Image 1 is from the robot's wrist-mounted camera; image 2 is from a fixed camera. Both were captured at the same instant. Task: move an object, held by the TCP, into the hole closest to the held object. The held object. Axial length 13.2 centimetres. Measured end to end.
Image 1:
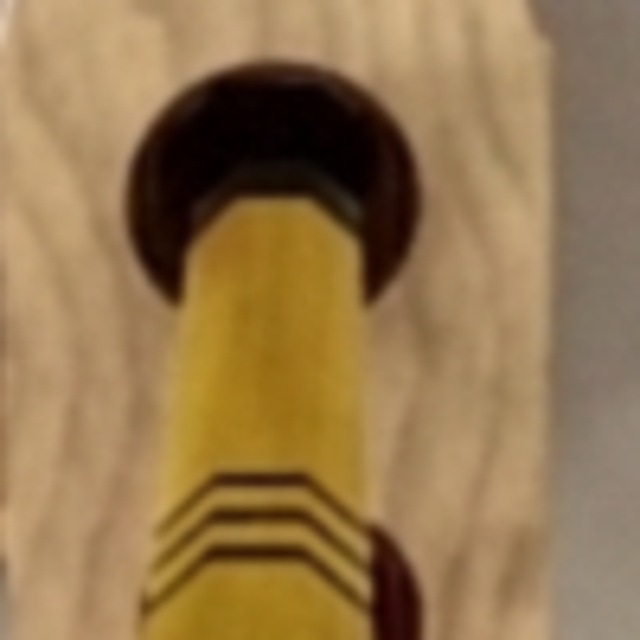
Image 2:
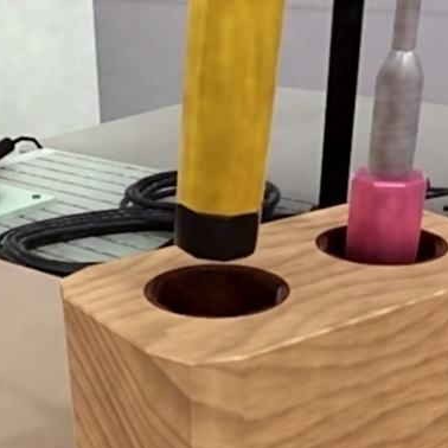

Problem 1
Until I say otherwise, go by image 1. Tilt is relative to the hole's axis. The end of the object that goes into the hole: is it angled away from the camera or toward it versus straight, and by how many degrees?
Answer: Toward the camera, 3°
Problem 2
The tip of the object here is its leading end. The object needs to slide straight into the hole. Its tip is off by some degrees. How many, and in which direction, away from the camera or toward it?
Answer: 3 degrees, toward the camera.
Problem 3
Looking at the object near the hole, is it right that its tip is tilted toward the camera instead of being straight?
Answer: Yes
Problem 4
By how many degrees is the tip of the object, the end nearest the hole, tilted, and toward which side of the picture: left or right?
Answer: 4° to the right
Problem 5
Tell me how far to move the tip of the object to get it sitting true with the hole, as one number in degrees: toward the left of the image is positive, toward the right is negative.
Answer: 4°
